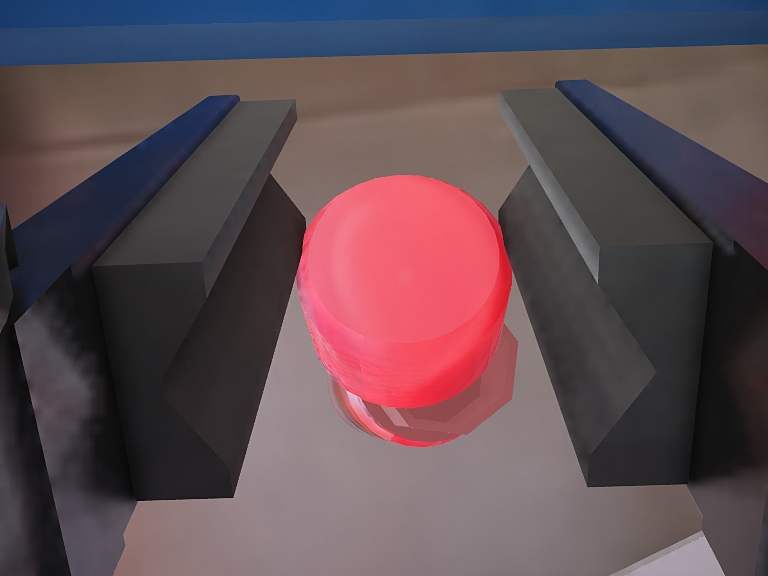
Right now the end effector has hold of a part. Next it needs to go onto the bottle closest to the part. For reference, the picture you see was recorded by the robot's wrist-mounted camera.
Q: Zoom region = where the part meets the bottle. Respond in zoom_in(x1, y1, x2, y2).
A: zoom_in(120, 80, 570, 530)
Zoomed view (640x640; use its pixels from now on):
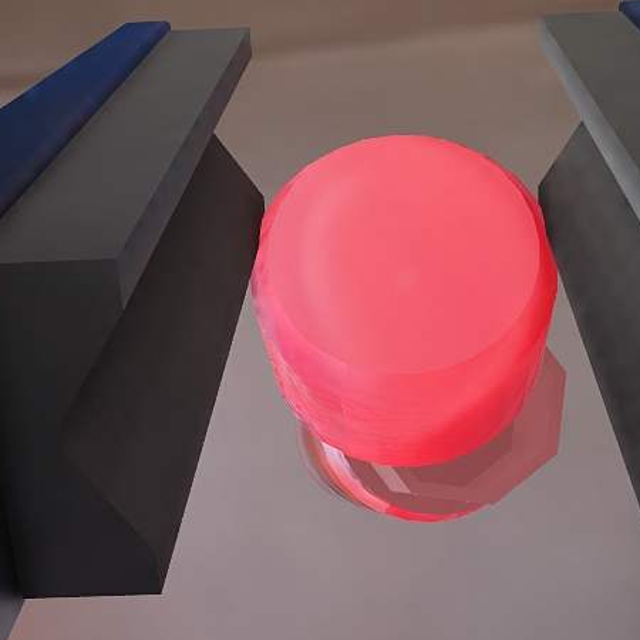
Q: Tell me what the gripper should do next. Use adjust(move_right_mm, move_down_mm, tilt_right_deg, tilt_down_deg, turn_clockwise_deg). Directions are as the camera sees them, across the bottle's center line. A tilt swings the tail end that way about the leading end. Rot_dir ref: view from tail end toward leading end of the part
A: adjust(7.4, 6.1, 8, 18, 0)
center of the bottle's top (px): (465, 398)
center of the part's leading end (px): (405, 337)
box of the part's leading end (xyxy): [268, 218, 543, 468]
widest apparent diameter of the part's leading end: 275 px
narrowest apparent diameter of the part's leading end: 248 px
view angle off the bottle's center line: 11°
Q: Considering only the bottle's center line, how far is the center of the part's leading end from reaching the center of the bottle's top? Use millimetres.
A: Unclear from nearly end-on: roughly 1 to 16 mm. A side view would help.
